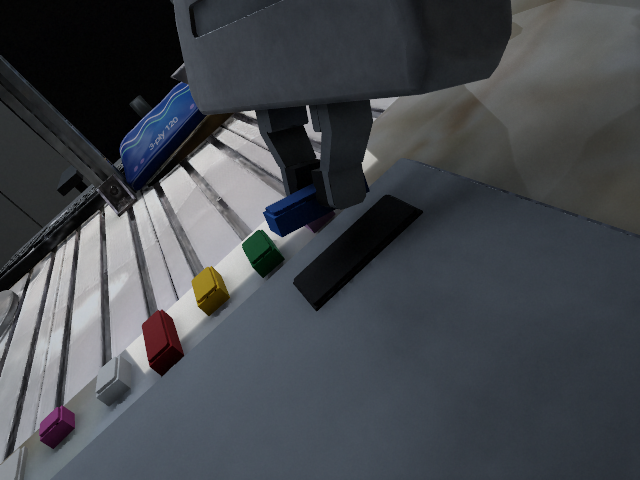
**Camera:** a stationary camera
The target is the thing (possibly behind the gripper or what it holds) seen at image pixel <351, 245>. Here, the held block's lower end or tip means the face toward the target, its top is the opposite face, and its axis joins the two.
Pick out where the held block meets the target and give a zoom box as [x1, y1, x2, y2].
[210, 130, 440, 360]
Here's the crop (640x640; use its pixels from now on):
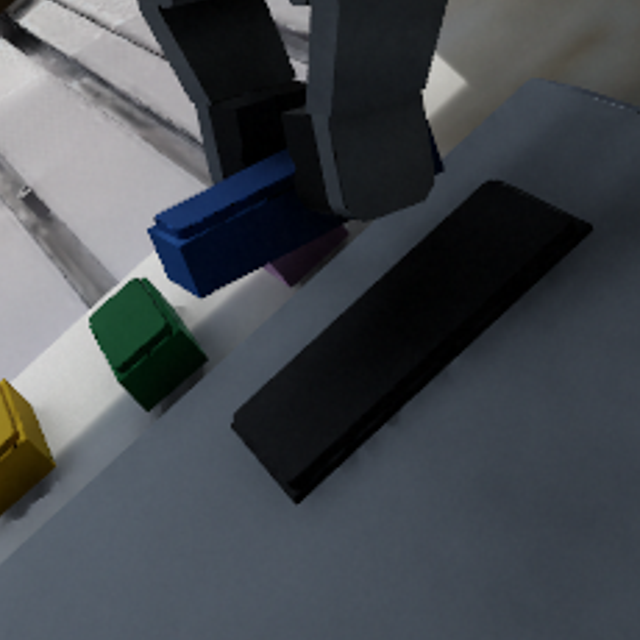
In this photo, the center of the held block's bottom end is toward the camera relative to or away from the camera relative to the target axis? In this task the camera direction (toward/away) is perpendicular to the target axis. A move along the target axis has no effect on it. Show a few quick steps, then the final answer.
Lower end at (306, 224), target at (394, 321)
Gap along the axis ≈ 16.6 mm
Pushed straight on, it lands at (361, 291)
Its miss has a component of 44.6 px away from the camera
Scale that way ≈ 2.84 px/mm
Offset = 44.6 / 2.84 = 15.7 mm
So: away
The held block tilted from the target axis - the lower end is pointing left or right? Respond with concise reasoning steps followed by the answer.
Lower end at (306, 224)
10 mm back along its center line: (286, 171)
If it were straight, that would be at (271, 182)
The difference has a component of 18.2 px right
At about 6.0 px/mm, that's 18.2 / 6.0 = 3.0 mm
Its top leans asin(3.0 / 10) = 17° that way, so its lower end points left
So: left
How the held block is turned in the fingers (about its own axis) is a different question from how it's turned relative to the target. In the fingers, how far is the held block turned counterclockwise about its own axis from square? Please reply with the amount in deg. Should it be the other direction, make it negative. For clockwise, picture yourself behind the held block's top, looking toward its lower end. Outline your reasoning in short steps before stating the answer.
Across its lower end, its midline runs from (183, 288) to (422, 163)
Square in the fingers, that would run from (191, 292) to (413, 161)
So it's rolled about 8° clockwise
So: -8
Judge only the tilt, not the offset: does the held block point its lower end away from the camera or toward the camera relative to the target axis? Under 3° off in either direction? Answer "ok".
toward
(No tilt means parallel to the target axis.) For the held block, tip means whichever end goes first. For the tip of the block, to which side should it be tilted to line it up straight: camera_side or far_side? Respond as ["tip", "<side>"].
["tip", "far_side"]
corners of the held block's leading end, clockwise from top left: (167, 279), (401, 157), (445, 170), (200, 299)
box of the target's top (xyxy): [227, 175, 577, 487]
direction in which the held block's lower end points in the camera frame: [0.34, 0.86, 0.38]
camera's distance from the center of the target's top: 25.2 cm
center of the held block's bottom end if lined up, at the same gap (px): (337, 252)
